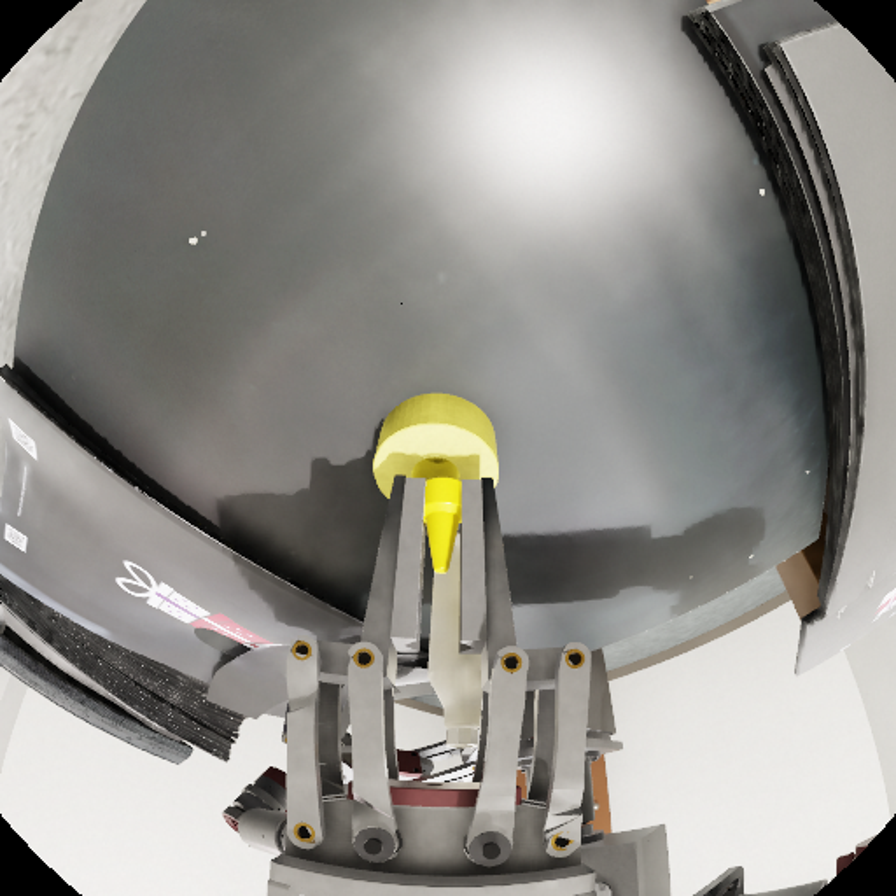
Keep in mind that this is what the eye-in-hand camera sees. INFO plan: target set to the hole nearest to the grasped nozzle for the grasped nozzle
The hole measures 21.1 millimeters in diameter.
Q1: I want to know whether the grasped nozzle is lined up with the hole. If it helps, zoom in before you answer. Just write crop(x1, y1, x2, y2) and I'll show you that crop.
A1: crop(350, 360, 590, 600)
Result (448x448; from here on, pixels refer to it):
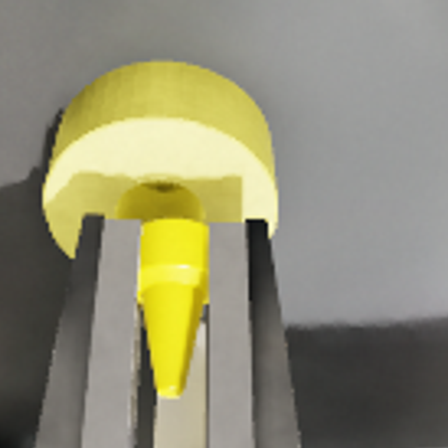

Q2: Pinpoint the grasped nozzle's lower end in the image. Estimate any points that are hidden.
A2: (174,241)

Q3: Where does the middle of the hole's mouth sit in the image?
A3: (159,215)

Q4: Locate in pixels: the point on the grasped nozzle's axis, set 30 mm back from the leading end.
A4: (171,375)

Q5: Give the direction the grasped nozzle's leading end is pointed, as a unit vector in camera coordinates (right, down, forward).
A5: [0.02, -0.80, 0.60]

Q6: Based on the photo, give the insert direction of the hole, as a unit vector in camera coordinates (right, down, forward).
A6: [0.02, -0.63, 0.78]

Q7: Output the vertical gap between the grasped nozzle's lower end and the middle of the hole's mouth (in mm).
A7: 16.6 mm

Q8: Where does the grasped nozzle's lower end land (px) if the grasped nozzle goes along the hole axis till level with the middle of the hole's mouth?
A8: (177,190)

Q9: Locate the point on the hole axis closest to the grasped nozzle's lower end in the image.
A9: (156,266)

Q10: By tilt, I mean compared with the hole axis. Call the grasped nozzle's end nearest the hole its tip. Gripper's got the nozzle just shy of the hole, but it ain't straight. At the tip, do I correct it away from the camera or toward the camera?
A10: Away

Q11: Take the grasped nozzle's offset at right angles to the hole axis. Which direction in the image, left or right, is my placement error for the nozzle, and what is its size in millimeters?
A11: Right, 3.7 mm

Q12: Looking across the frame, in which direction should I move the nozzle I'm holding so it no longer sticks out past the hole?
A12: To the left.

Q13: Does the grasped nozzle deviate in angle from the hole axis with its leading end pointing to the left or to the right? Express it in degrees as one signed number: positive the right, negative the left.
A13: -1.1

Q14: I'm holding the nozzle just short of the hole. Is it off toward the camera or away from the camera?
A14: It's off toward the camera.
